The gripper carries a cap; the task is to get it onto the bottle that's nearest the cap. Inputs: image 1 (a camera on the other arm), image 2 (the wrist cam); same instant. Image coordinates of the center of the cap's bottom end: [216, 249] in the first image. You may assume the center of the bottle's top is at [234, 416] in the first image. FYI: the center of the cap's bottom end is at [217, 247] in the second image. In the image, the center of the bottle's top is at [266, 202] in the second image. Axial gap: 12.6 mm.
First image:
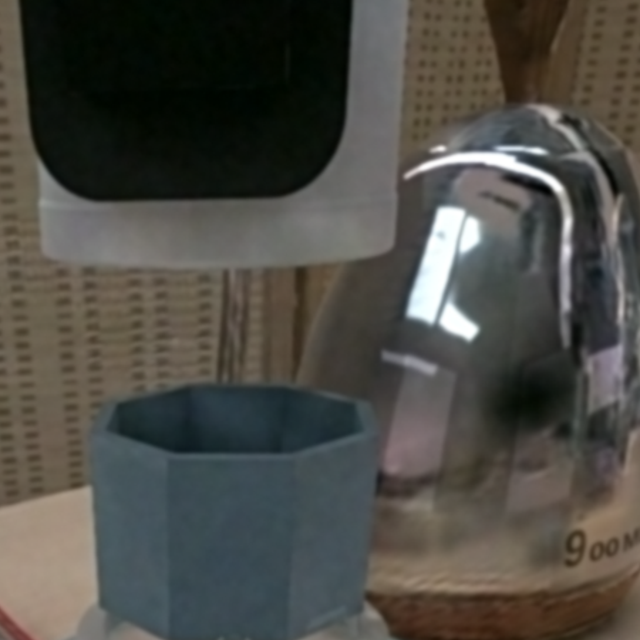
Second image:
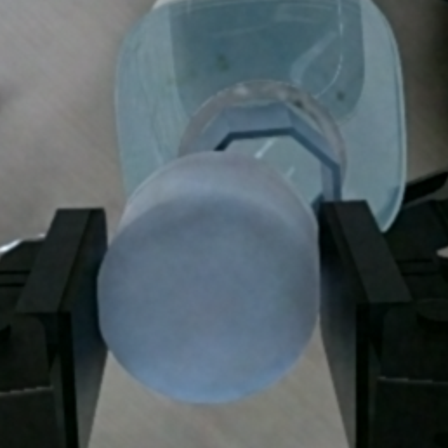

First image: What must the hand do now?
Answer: Shift the cap 1.9 mm right and 9.1 mm toward the camera. Then guide it straight on.
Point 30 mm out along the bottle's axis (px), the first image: [241, 5]
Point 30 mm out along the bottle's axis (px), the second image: [285, 275]
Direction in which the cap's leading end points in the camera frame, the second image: [-0.01, -0.22, 0.97]
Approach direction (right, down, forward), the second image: [-0.04, -0.22, 0.98]
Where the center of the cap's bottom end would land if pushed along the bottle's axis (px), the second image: [214, 218]
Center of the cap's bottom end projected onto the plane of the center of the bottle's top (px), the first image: [215, 391]
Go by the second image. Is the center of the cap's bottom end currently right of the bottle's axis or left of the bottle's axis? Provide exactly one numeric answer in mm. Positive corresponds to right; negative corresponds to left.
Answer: -9.2
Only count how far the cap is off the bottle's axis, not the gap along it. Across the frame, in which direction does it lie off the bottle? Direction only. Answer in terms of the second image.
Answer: left
